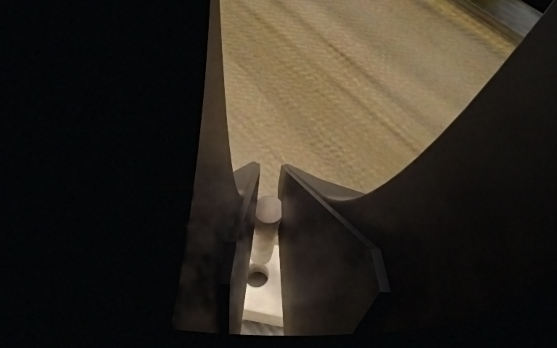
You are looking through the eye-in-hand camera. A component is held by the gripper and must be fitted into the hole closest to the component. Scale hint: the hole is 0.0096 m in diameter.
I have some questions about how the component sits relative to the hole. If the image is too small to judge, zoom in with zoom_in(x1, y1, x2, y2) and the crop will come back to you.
zoom_in(210, 220, 310, 320)
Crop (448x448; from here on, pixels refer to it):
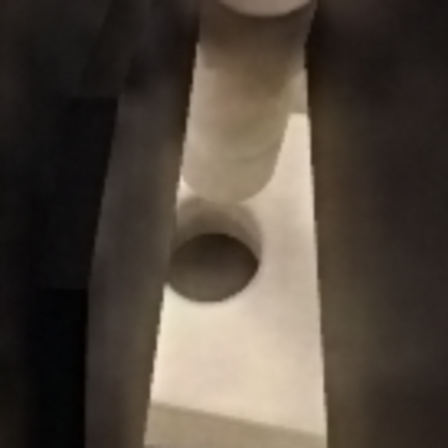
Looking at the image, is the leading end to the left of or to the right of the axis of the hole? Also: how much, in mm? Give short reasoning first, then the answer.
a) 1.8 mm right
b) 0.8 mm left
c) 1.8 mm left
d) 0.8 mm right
Leading end at (226,155), hole at (208,246)
Gap along the axis ≈ 10.9 mm
Pushed straight in, it lands at (229,189)
Its miss has a component of 19.4 px right
Scale that way ≈ 10.83 px/mm
Offset = 19.4 / 10.83 = 1.8 mm
So: a
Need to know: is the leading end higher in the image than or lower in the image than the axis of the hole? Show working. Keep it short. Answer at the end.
Leading end at (226,155), hole at (208,246)
Gap along the axis ≈ 10.9 mm
Pushed straight in, it lands at (229,189)
Its miss has a component of 57.6 px toward the top of the picture
Scale that way ≈ 10.68 px/mm
Offset = 57.6 / 10.68 = 5.4 mm
So: Higher
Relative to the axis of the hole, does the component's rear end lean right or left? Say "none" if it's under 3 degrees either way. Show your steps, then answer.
Leading end at (226,155)
30 mm back along its center line: (247,43)
If it were straight, that would be at (217,36)
The difference has a component of 29.8 px right
At about 13.73 px/mm, that's 29.8 / 13.73 = 2.2 mm
Its rear end leans asin(2.2 / 30) = 4° that way, so its leading end points left
So: Right
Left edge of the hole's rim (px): (152,246)
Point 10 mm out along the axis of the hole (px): (204,218)
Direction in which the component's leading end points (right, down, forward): [-0.09, 0.45, 0.89]
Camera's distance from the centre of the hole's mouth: 16.9 cm
